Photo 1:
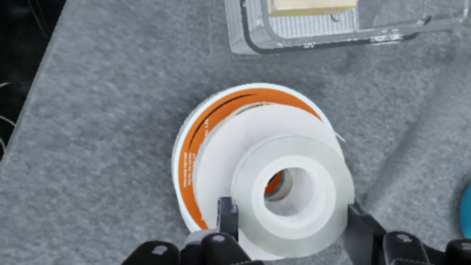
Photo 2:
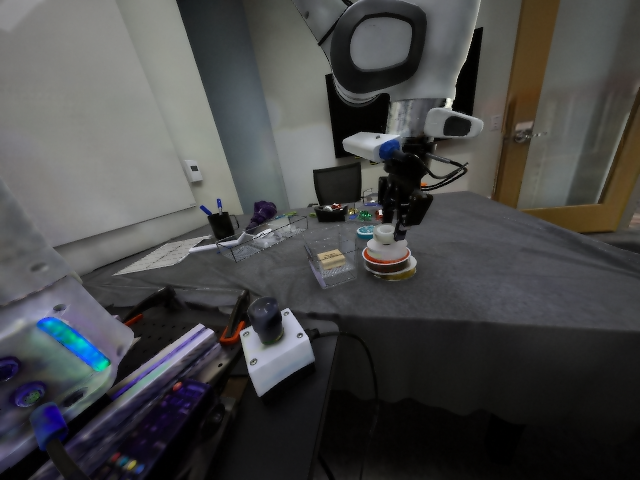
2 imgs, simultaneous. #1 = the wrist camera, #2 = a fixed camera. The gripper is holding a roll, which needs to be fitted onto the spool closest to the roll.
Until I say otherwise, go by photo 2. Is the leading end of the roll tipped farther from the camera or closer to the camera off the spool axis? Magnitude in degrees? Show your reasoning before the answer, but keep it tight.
If it were straight, the roll would be seen about 68° from end-on
It's seen about 56° from end-on
Its back end leans 68 - 56 = 12° closer to the camera, so its leading end points farther from the camera
Final answer: farther, 12 degrees
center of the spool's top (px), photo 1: [275, 183]
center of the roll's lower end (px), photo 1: [285, 189]
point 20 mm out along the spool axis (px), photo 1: [289, 192]
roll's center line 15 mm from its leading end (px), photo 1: [291, 195]
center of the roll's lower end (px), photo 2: [386, 236]
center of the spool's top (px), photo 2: [386, 243]
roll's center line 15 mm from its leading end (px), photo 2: [386, 230]
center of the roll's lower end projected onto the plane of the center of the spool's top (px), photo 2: [386, 242]
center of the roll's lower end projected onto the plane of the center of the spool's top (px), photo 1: [276, 183]
